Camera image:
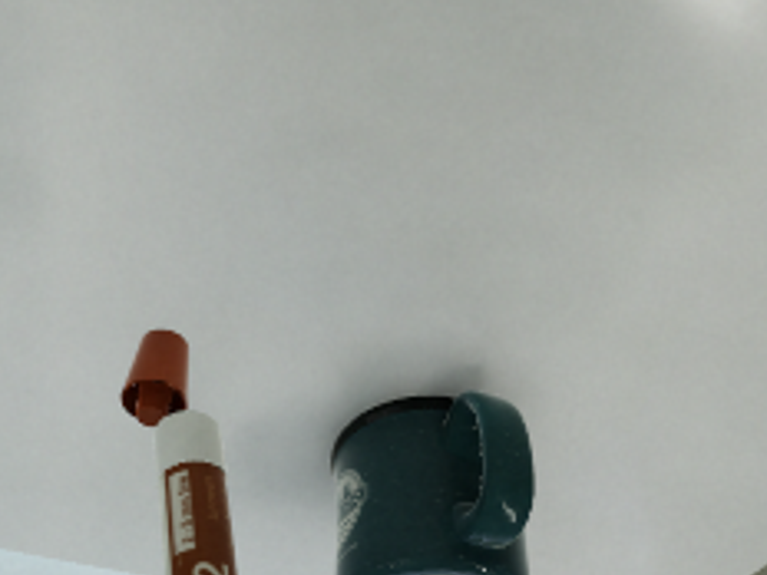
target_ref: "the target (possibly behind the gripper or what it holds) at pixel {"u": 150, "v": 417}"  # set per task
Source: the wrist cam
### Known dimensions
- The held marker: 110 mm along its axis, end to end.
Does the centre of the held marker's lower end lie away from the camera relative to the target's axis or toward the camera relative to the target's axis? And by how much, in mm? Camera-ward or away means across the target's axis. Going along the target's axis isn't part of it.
Toward, 4.6 mm
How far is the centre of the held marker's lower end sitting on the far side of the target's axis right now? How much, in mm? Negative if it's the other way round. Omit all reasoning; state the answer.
-4.6
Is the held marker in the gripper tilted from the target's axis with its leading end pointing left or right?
Left
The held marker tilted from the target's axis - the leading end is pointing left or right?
Left
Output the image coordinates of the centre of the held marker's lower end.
(186, 431)
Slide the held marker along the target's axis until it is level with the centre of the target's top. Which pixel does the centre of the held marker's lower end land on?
(189, 413)
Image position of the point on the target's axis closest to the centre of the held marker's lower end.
(147, 435)
